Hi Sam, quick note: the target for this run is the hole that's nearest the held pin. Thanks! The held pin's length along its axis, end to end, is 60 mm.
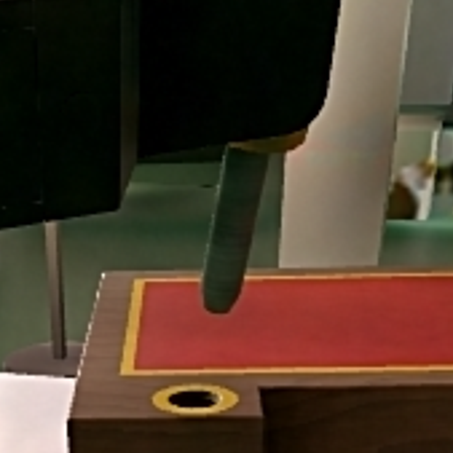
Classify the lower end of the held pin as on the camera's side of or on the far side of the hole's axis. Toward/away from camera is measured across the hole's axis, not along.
Far side
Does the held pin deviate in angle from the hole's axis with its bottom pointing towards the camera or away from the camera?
Away
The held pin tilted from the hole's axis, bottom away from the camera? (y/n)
Yes
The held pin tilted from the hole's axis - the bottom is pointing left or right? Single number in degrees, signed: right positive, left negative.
-9
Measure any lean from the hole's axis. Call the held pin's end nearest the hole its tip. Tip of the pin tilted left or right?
Left
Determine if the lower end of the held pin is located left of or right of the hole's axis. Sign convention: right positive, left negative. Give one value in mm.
+2.9
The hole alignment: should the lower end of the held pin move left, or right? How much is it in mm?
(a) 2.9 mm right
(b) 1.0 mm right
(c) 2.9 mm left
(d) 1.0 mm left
c
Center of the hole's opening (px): (194, 398)
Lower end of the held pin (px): (216, 308)
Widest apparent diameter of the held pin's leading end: 34 px
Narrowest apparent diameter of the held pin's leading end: 17 px
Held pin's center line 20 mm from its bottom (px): (245, 163)
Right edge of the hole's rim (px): (219, 398)
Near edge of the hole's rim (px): (194, 407)
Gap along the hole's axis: 12.5 mm
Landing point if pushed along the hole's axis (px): (214, 394)
